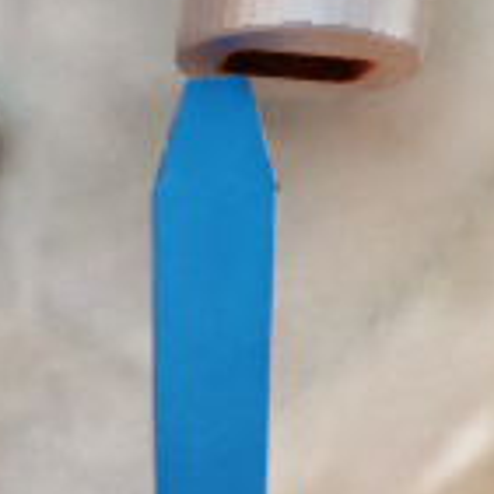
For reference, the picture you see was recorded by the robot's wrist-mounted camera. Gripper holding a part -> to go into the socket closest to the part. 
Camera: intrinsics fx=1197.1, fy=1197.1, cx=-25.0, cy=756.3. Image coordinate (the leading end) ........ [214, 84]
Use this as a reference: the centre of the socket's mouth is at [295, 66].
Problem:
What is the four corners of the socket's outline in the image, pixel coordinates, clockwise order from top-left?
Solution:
[235, 48], [379, 60], [351, 84], [216, 72]

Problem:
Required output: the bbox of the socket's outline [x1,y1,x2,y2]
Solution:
[216, 48, 379, 84]

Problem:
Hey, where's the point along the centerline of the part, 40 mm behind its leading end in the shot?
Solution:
[211, 410]

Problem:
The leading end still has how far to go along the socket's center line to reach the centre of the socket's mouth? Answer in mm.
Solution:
2.1 mm

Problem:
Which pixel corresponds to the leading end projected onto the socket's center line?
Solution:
[292, 85]

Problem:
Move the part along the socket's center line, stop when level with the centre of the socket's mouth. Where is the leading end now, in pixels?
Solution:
[216, 65]

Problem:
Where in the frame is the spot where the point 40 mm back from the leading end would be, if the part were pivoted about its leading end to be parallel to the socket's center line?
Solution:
[176, 410]

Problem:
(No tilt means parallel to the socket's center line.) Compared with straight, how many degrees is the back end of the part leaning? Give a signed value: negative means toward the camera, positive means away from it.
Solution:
-3°

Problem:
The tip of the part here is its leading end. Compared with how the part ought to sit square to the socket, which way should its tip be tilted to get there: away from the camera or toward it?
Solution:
Toward it

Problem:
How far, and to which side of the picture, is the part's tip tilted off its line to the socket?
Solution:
7° to the left

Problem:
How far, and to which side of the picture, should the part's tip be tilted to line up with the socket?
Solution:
7° to the right

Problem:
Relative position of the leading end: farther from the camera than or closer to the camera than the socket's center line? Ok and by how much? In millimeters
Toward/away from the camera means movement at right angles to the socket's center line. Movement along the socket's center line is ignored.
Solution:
farther, 0.4 mm

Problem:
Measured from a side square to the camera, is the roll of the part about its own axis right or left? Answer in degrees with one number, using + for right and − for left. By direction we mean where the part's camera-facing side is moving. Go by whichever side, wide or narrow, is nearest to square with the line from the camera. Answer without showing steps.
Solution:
5
